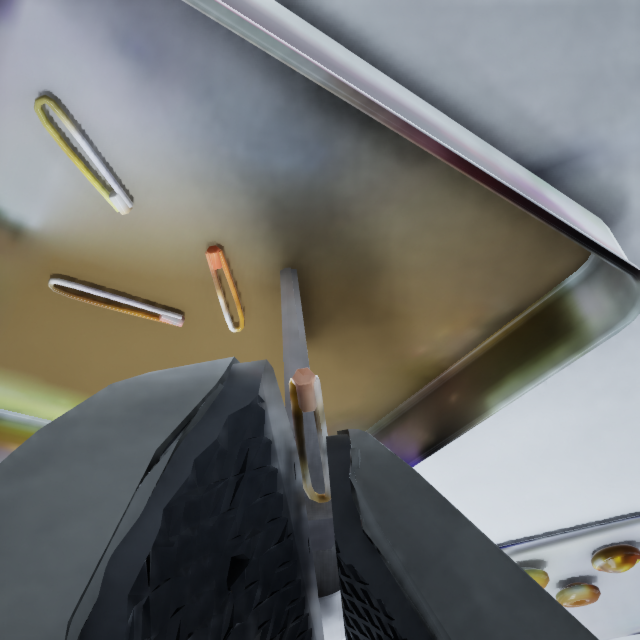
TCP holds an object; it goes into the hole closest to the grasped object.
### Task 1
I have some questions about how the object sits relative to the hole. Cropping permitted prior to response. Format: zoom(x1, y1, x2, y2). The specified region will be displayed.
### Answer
zoom(210, 350, 460, 600)
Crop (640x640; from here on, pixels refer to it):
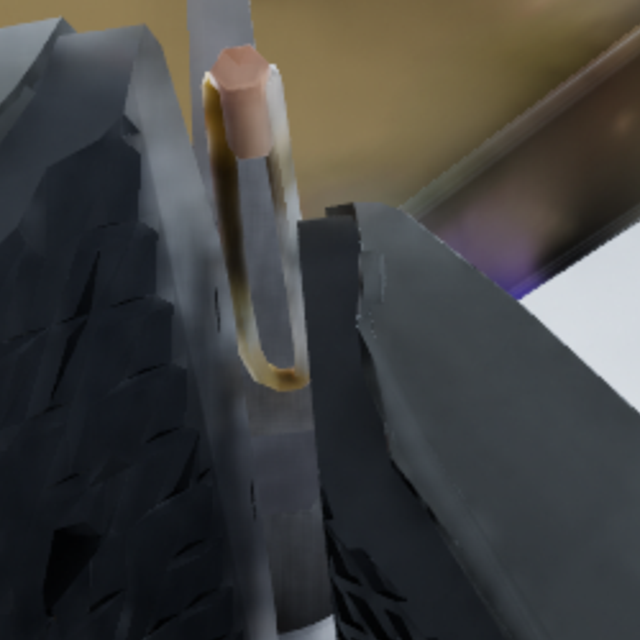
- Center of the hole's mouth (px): (258, 475)
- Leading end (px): (286, 385)
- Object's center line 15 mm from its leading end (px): (266, 245)
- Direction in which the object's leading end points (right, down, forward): [0.06, 0.65, 0.76]
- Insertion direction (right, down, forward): [0.05, 0.65, 0.76]
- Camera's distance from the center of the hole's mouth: 8.5 cm
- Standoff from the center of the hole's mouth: 1.1 mm
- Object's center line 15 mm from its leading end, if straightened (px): (269, 246)
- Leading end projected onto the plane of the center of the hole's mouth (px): (287, 394)
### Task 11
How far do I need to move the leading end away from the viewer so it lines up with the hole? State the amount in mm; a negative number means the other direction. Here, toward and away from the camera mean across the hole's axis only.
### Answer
-4.1
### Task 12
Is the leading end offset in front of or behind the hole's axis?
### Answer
Behind
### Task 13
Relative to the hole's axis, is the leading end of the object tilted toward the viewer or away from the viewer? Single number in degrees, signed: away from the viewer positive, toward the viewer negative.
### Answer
0
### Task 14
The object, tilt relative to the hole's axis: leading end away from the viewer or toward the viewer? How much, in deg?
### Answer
0°
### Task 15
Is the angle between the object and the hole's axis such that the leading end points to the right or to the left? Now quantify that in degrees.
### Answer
0°
